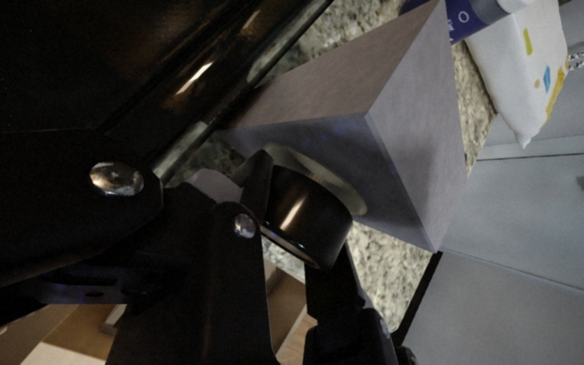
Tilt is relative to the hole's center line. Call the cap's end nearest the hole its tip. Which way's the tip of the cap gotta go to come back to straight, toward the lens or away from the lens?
Toward
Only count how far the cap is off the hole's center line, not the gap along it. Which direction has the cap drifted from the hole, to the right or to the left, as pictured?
It has drifted to the right.
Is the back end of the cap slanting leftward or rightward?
It slants rightward.
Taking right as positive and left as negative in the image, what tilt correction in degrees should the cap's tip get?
2°
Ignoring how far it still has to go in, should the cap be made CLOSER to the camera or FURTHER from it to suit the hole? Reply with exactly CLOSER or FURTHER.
FURTHER
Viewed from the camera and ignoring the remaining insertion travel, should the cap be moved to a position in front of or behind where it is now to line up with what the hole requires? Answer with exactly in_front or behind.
behind
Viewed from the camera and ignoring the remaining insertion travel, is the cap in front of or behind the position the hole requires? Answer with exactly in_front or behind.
in_front
